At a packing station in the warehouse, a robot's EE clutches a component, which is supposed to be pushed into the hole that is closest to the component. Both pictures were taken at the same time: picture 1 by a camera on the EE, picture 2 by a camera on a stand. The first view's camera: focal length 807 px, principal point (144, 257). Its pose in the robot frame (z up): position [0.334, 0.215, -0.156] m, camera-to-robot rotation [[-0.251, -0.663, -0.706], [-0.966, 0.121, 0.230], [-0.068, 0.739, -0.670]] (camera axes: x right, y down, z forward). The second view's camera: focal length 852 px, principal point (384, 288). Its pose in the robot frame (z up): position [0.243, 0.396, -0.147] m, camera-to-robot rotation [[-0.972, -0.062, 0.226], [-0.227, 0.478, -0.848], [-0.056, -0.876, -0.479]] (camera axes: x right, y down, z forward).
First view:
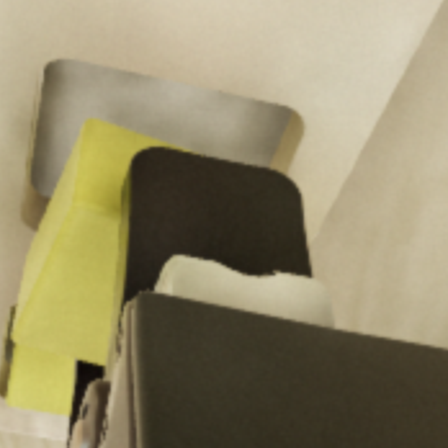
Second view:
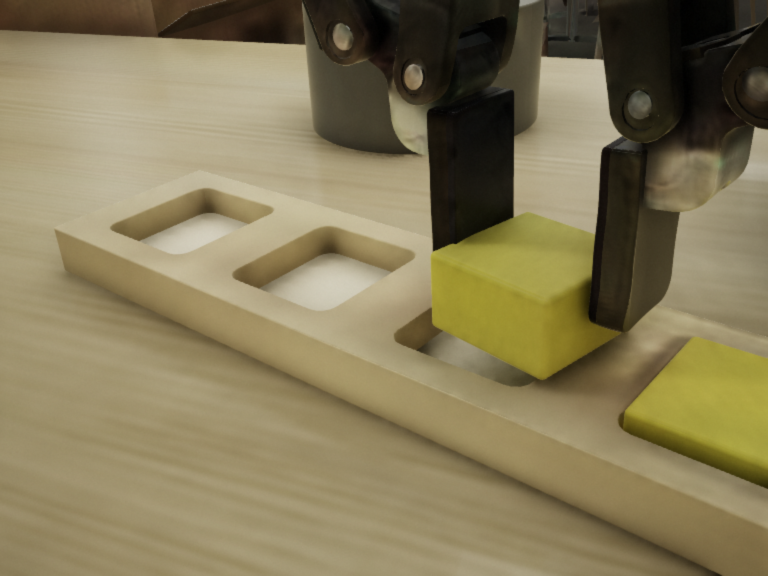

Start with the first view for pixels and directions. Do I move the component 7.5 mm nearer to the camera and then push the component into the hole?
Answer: Not yet. Twist the component 9.7 deg anticlockwise, as seen from its rear end. Then make that move, and guide it straight in.
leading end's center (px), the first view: (150, 220)
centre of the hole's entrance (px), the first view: (152, 176)
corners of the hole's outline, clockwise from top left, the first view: (40, 52), (314, 112), (240, 273), (17, 230)
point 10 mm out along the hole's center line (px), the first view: (148, 226)
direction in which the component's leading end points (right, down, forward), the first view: [0.05, -0.74, 0.68]
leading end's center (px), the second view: (533, 326)
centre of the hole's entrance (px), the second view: (499, 324)
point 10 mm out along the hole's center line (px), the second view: (500, 283)
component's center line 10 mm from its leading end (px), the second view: (534, 283)
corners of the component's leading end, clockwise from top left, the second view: (430, 326), (525, 279), (638, 325), (542, 383)
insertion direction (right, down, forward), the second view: [0.06, 0.88, 0.48]
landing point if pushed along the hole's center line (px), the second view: (532, 331)
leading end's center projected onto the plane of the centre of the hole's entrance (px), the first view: (151, 213)
